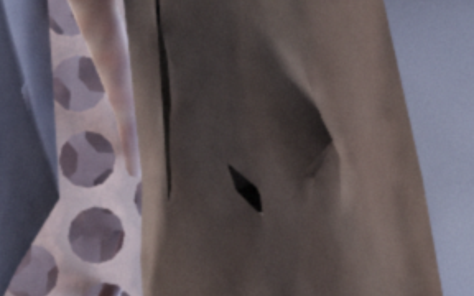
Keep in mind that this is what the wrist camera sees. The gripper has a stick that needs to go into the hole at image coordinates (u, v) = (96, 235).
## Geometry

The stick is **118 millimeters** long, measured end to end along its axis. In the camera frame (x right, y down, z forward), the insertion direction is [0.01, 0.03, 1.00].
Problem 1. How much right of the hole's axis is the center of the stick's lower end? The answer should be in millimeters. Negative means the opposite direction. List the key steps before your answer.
Leading end at (136, 167), hole at (96, 235)
Gap along the axis ≈ 4.8 mm
Pushed straight in, it lands at (138, 162)
Its miss has a component of 41.8 px right
Scale that way ≈ 7.03 px/mm
Offset = 41.8 / 7.03 = 5.9 mm
Answer: 5.9

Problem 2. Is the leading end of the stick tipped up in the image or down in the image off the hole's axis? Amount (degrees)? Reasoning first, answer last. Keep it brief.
Leading end at (136, 167)
50 mm back along its center line: (111, 94)
If it were straight, that would be at (111, 236)
The difference has a component of 139.5 px up in the image
At about 10.37 px/mm, that's 139.5 / 10.37 = 13.5 mm
Its tail end leans asin(13.5 / 50) = 16° that way, so its leading end points down in the image
Answer: 16° down

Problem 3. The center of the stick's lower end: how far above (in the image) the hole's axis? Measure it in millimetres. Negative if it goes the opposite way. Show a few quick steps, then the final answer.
Leading end at (136, 167), hole at (96, 235)
Gap along the axis ≈ 4.8 mm
Pushed straight in, it lands at (138, 162)
Its miss has a component of 72.4 px up in the image
Scale that way ≈ 7.06 px/mm
Offset = 72.4 / 7.06 = 10.3 mm
Answer: 10.3

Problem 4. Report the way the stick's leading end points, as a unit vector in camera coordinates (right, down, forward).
[0.01, 0.30, 0.96]

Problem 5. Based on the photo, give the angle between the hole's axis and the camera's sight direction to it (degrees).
12

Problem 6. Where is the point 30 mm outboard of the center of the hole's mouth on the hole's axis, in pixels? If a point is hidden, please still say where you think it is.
(75, 284)
